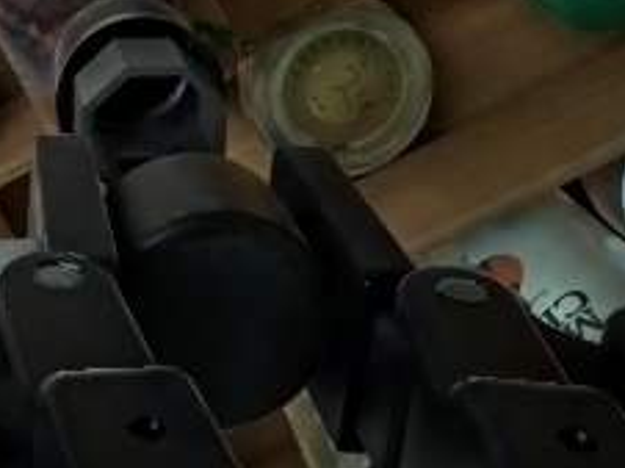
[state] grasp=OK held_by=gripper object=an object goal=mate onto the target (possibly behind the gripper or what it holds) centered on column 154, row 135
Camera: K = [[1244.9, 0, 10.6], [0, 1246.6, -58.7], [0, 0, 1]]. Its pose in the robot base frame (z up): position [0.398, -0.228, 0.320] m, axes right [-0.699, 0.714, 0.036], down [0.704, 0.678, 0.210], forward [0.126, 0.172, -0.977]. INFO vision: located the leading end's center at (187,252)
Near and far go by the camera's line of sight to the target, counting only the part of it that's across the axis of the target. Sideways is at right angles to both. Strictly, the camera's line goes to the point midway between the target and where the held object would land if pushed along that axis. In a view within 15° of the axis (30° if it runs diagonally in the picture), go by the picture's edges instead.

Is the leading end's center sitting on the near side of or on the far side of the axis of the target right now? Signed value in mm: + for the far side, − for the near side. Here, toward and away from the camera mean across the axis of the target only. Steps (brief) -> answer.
Leading end at (187,252), target at (154,135)
Gap along the axis ≈ 22.7 mm
Pushed straight on, it lands at (159,180)
Its miss has a component of 43.6 px to the far side
Scale that way ≈ 6.54 px/mm
Offset = 43.6 / 6.54 = 6.7 mm
Answer: 6.7
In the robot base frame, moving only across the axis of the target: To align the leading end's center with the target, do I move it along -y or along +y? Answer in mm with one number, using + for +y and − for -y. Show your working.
Move right ≈ 1.6 mm, along [-0.91, 0.41, 0.00]
Move to the far side ≈ -6.7 mm, along [0.41, 0.91, 0.00]
y: 1.6 × 0.41 + -6.7 × 0.91 = -5.4 mm
Answer: -5.4
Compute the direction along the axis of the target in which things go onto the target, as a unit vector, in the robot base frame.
[0.00, 0.00, -1.00]
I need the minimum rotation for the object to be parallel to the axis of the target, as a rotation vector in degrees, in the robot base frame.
[1, 0, 0]
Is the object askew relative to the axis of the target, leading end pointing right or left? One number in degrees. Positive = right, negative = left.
0
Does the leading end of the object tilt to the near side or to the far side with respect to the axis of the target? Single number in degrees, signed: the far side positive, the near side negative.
-1
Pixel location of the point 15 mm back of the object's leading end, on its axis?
(211,313)
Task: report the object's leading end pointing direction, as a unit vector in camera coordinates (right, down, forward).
[-0.04, -0.22, 0.97]
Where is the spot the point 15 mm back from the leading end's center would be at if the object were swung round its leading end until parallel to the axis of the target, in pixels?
(210,311)
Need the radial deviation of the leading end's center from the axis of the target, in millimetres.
6.9 mm
